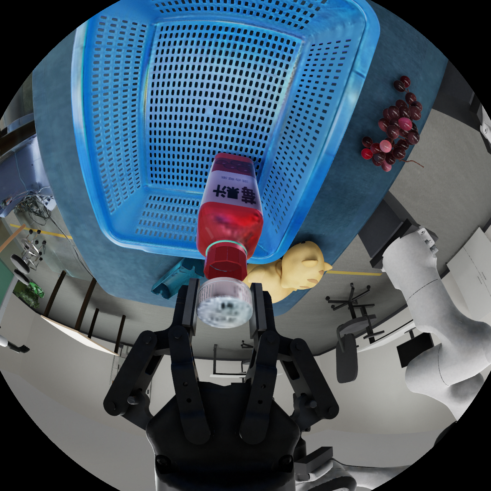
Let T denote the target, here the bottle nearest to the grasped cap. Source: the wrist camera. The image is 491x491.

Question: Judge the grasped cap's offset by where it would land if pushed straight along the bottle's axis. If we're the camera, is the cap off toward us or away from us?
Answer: away from us
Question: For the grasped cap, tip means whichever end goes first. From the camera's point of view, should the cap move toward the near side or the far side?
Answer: Toward the near side.
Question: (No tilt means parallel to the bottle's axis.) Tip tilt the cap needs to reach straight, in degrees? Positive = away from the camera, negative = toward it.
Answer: -13°
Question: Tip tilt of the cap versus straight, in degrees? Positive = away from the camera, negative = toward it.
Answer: +13°
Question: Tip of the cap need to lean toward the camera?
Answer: Yes
